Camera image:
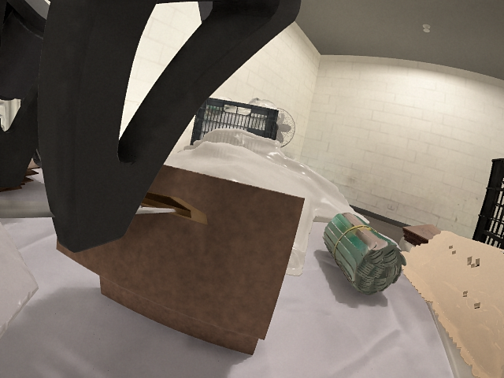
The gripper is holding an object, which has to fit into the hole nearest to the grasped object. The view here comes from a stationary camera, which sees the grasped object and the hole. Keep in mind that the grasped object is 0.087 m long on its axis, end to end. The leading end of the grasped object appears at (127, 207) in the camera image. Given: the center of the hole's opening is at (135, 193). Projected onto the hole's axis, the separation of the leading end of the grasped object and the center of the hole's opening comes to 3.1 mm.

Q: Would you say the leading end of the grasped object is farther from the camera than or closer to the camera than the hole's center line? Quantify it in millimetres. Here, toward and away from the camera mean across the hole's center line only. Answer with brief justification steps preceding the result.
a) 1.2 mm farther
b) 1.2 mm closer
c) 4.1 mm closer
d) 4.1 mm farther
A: Leading end at (127, 207), hole at (135, 193)
Gap along the axis ≈ 3.1 mm
Pushed straight in, it lands at (132, 206)
Its miss has a component of 2.7 px farther from the camera
Scale that way ≈ 2.18 px/mm
Offset = 2.7 / 2.18 = 1.2 mm
Final answer: a
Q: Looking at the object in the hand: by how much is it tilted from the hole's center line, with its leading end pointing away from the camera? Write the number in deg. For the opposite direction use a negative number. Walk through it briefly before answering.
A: If it were straight, the object would be seen about 37° from end-on
It's seen about 35° from end-on
Its tail end leans 37 - 35 = 2° closer to the camera, so its leading end points farther from the camera
Final answer: 2
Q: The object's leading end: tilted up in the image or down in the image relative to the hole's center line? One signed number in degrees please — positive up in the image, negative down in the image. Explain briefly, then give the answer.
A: Leading end at (127, 207)
30 mm back along its center line: (63, 206)
If it were straight, that would be at (62, 207)
The difference has a component of 1.0 px up in the image
At about 4.01 px/mm, that's 1.0 / 4.01 = 0.2 mm
Its tail end leans asin(0.2 / 30) = 0° that way
Final answer: 0
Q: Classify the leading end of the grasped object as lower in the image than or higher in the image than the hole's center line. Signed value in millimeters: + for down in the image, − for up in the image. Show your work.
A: Leading end at (127, 207), hole at (135, 193)
Gap along the axis ≈ 3.1 mm
Pushed straight in, it lands at (132, 206)
Its miss has a component of 13.2 px down in the image
Scale that way ≈ 2.77 px/mm
Offset = 13.2 / 2.77 = 4.8 mm
Final answer: 4.8
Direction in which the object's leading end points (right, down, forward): [0.10, 0.07, 0.99]
